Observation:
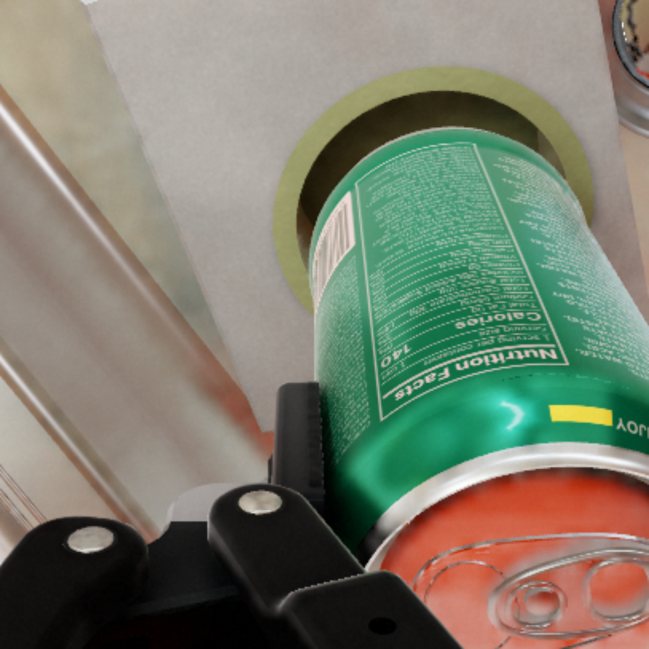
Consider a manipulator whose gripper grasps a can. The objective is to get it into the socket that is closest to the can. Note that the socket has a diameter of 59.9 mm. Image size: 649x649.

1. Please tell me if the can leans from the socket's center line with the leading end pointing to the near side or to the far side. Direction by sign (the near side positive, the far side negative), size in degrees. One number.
-1
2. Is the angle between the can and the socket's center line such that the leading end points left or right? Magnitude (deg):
Right, 1°
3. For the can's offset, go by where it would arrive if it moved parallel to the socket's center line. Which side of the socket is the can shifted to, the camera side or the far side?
The camera side, 4.1 mm.
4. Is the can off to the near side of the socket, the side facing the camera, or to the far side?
near
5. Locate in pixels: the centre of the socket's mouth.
(432, 222)
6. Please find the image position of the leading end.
(442, 245)
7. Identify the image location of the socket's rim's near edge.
(395, 98)
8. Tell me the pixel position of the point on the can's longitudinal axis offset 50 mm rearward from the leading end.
(480, 383)
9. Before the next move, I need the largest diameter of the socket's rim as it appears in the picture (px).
276 px
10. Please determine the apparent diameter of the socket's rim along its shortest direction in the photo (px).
243 px
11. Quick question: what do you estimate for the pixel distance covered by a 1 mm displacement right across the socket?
4.6
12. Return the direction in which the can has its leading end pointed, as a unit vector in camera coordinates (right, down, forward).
[0.00, -0.52, 0.85]
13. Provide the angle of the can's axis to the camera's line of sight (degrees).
28°
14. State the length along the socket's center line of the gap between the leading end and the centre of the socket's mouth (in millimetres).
19.1 mm
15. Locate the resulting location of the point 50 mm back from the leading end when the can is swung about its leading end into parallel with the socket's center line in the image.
(484, 385)
